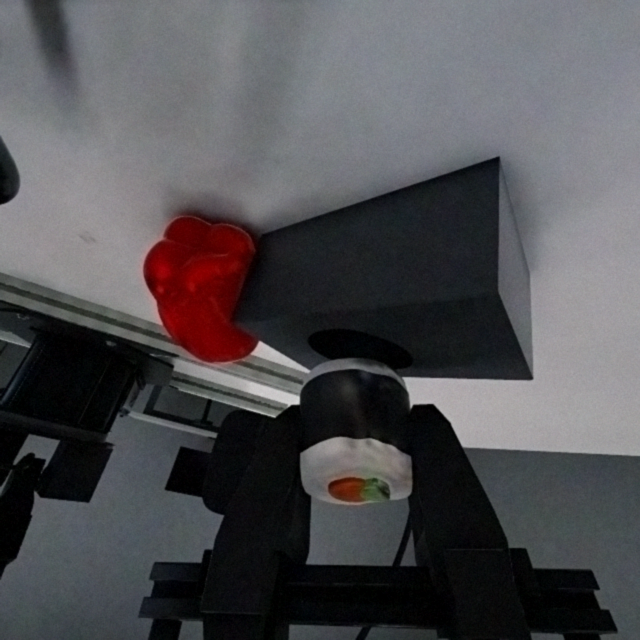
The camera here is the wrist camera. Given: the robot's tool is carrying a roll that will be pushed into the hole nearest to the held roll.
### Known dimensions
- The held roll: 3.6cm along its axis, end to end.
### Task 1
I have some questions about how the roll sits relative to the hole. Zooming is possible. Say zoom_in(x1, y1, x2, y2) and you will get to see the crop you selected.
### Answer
zoom_in(210, 230, 480, 500)
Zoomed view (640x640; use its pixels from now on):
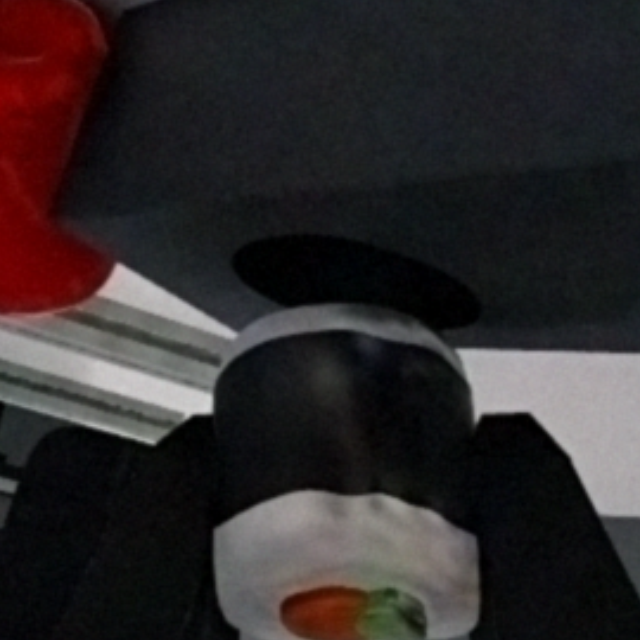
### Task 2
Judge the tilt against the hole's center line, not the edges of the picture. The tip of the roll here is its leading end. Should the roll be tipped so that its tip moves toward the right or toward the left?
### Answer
Its tip should move toward the right.
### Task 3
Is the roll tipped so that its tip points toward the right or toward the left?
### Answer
Its tip points toward the left.
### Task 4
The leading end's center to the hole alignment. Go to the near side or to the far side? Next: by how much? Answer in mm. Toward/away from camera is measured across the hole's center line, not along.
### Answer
far side, 0.5 mm
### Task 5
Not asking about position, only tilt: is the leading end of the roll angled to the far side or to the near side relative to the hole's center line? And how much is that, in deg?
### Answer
far side, 20°
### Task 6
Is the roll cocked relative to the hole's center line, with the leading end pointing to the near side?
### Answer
no
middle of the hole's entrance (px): (355, 289)
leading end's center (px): (340, 367)
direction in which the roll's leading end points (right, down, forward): [0.03, -0.72, 0.70]
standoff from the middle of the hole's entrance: 12.3 mm
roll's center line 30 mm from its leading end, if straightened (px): (299, 591)
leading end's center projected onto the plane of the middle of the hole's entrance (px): (355, 288)
